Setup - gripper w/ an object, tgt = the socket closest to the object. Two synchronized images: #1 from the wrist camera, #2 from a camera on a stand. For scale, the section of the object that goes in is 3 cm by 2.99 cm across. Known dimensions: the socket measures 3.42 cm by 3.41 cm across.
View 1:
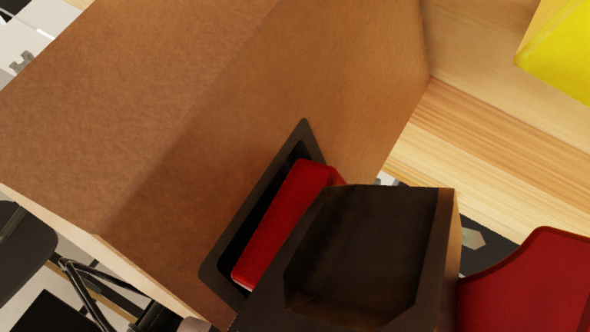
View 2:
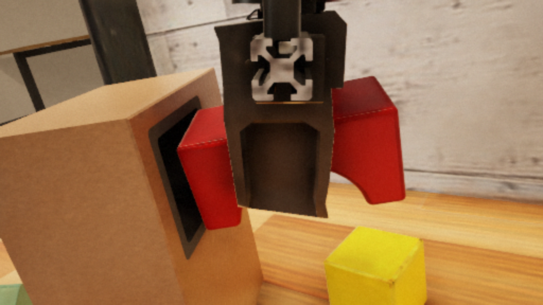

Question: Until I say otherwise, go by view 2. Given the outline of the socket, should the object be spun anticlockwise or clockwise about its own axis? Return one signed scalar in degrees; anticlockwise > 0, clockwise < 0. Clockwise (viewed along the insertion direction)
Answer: -7
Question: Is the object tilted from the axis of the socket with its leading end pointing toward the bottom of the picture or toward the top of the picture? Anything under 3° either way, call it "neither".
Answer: down
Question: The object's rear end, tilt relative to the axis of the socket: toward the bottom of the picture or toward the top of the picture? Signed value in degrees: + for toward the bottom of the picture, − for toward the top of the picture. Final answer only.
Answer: -4
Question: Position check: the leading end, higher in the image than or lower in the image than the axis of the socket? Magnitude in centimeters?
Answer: higher, 0.05 cm
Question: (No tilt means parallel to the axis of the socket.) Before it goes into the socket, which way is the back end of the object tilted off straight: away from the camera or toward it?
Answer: The back end is tilted 4° away from the camera.
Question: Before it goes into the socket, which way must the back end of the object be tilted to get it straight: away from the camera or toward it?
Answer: The back end must be tilted 4° toward the camera.
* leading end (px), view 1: (293, 240)
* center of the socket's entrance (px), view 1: (286, 235)
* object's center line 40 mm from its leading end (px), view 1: (458, 311)
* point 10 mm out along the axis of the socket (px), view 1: (321, 250)
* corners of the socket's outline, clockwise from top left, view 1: (301, 136), (337, 213), (272, 324), (213, 266)
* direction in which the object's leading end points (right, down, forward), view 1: [-0.76, -0.23, 0.61]
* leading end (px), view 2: (200, 168)
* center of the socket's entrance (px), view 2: (193, 170)
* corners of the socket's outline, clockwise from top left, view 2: (156, 139), (197, 106), (219, 193), (188, 245)
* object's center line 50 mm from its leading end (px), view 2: (354, 139)
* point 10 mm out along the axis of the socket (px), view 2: (222, 167)
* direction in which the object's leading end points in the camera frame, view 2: [-0.97, 0.18, 0.13]
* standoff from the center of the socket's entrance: 0.27 cm
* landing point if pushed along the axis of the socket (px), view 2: (193, 169)
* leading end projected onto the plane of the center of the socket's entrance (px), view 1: (284, 236)
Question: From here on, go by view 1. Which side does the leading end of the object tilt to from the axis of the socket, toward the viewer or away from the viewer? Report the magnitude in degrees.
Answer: away, 6°
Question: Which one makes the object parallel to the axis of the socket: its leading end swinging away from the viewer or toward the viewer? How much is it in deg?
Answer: toward, 6°
